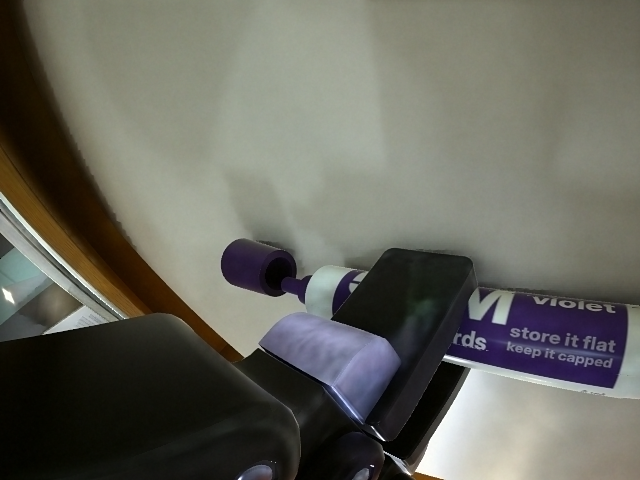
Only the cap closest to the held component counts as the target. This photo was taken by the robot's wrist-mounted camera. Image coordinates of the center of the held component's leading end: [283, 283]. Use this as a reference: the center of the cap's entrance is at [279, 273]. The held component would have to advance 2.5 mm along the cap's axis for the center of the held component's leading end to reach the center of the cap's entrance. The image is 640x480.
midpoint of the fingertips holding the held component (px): [441, 295]
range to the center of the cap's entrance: 10.7 cm
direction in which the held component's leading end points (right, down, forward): [-0.72, -0.07, 0.69]
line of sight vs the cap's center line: 39°
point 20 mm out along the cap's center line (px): [322, 286]
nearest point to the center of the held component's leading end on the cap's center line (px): [283, 275]
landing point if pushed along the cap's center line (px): [278, 281]
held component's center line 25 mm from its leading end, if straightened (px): [340, 301]
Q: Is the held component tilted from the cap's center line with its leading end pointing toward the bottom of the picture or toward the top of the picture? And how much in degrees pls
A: 2° down
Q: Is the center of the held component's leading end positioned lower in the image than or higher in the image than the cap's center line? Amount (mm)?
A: 2.6 mm lower
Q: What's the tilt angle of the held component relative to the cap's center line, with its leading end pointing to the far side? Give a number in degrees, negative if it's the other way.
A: 0
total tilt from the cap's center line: 2°
